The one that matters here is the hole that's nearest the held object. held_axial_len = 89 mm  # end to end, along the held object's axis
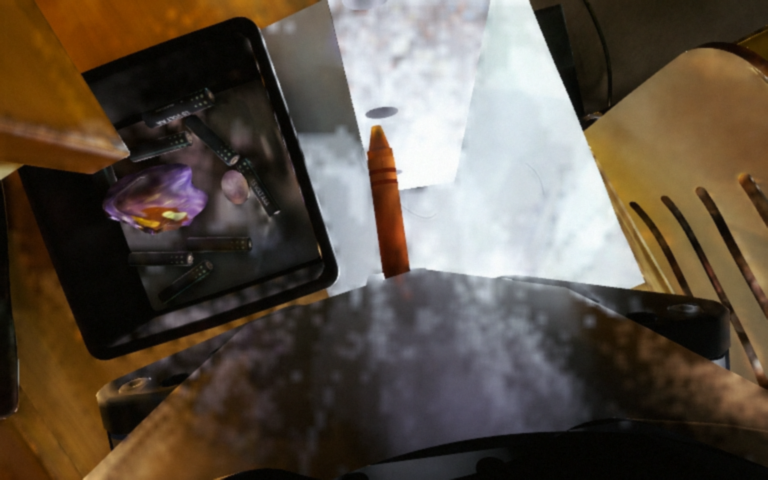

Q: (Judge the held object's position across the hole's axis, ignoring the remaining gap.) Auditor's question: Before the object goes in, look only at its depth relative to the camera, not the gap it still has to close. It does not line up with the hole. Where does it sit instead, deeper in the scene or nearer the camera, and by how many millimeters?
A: Deeper in the scene, 3.8 mm

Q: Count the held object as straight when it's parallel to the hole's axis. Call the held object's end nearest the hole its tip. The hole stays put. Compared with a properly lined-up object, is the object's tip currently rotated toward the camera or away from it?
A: The tip is rotated 14° toward the camera.

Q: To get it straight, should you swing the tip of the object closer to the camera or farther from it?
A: farther

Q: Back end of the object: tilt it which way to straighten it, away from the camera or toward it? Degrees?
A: Toward the camera, 14°

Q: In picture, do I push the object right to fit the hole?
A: Yes

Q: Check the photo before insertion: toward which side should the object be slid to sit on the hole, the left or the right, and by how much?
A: The right, 3.2 mm
